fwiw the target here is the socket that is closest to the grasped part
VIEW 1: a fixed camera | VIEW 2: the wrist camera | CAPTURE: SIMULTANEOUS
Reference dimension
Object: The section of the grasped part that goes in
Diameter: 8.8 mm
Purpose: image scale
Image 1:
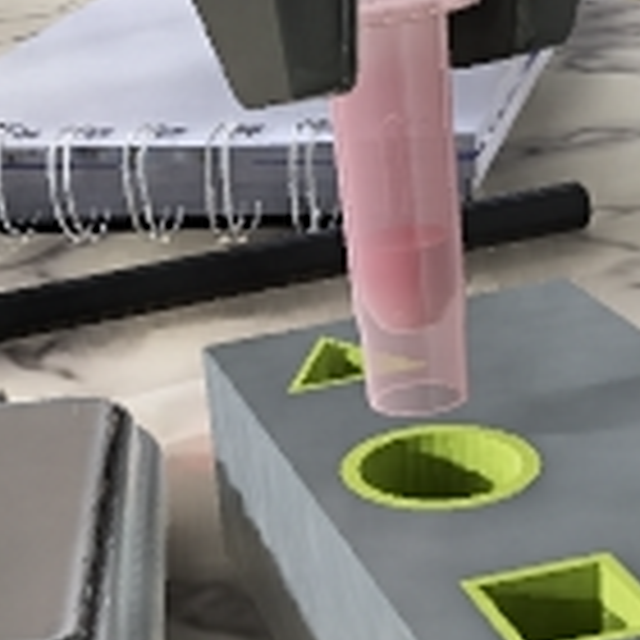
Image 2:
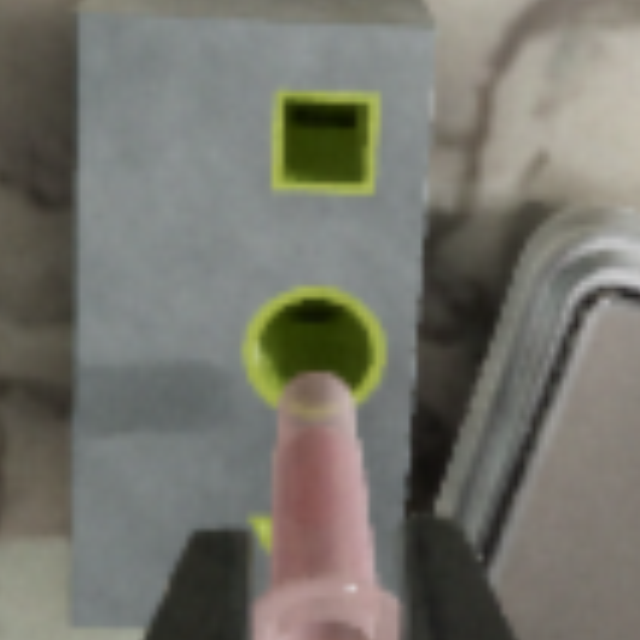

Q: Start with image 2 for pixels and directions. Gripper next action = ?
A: Swing the grasped part's rear end 4° toward the camera, pivoting on its leading end. Shift the grasped part 3 mm toward the camera. Then slide it straight in.
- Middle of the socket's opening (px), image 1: [439, 465]
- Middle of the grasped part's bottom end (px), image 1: [418, 398]
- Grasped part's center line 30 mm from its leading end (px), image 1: [383, 27]
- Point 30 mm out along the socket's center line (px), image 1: [417, 100]
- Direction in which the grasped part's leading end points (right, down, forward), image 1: [0.18, 0.93, 0.31]
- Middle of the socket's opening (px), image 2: [314, 352]
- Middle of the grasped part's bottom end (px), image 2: [315, 405]
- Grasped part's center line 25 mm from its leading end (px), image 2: [322, 591]
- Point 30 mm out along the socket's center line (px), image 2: [321, 540]
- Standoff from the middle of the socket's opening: 5 mm
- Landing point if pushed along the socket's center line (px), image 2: [314, 381]
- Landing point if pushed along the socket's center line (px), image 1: [422, 449]
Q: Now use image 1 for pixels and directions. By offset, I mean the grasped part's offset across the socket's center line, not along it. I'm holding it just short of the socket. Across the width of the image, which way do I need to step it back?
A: To the right.
